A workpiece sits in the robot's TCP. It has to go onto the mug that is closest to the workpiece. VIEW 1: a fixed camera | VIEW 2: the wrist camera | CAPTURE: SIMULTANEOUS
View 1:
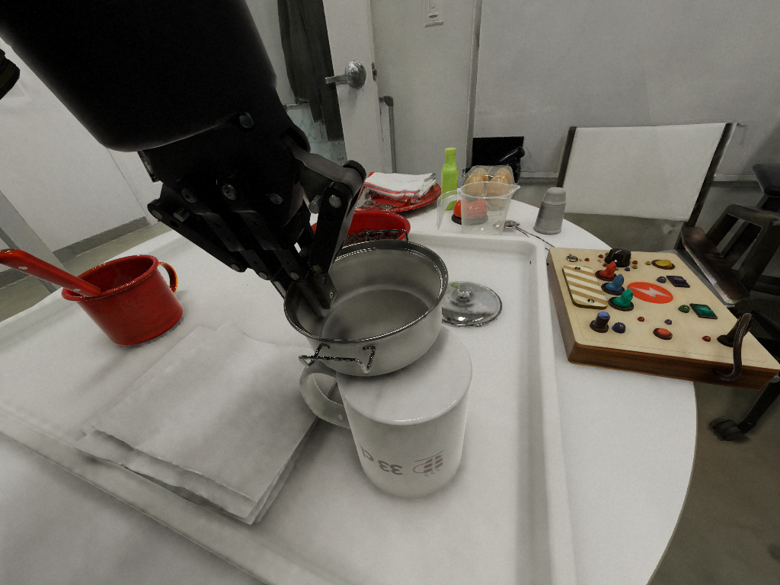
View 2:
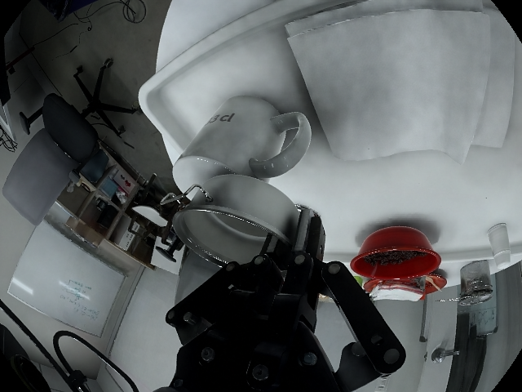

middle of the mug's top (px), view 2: (213, 193)
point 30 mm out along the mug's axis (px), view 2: (198, 223)
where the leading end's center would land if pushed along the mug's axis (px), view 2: (250, 207)
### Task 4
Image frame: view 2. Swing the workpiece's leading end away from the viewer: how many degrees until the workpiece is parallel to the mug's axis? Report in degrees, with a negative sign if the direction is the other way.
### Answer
-5
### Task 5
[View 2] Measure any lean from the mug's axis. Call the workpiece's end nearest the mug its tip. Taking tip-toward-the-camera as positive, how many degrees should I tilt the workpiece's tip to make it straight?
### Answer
5 degrees
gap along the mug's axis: 3.6 mm
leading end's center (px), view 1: (376, 324)
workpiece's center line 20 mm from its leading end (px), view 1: (370, 303)
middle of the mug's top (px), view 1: (402, 359)
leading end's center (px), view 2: (249, 211)
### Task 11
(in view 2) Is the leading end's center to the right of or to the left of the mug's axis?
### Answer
right
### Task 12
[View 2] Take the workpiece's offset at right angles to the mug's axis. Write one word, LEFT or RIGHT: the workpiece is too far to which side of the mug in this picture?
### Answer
RIGHT
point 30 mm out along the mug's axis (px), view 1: (399, 323)
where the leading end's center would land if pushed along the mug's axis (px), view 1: (377, 328)
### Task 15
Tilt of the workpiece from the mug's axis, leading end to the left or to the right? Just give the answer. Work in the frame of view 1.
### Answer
right
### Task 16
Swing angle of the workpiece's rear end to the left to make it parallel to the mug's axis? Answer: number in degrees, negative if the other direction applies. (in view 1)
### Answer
-5
